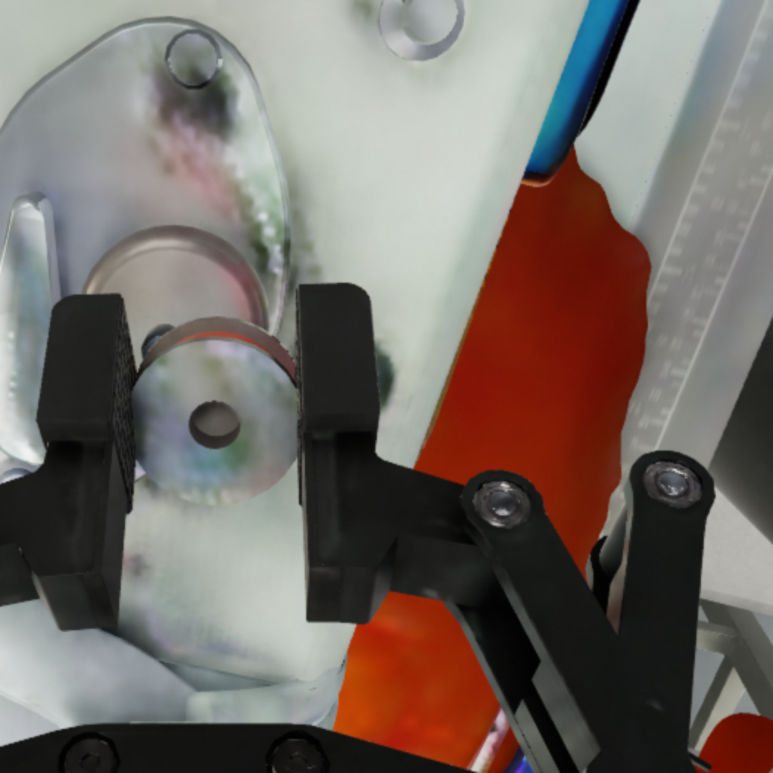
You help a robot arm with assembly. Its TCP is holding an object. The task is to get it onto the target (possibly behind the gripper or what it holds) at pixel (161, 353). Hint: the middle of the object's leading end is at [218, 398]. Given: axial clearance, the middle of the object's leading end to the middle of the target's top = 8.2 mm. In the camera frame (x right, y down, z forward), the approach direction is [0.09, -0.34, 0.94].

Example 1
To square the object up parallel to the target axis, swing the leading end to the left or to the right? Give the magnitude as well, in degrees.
1 degree right
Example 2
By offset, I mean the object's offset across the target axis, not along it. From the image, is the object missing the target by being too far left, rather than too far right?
No
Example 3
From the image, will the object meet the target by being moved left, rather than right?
Yes
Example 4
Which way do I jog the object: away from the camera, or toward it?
toward
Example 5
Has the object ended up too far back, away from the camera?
Yes
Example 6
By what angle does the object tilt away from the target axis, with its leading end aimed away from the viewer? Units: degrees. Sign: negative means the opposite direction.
-3
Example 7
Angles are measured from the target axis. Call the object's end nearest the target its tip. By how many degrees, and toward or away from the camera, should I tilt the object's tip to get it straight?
3 degrees, away from the camera.
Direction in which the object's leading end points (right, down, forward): [0.08, -0.39, 0.92]
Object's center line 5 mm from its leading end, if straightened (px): [216, 412]
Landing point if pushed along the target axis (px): [221, 378]
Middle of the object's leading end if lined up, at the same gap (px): [154, 371]
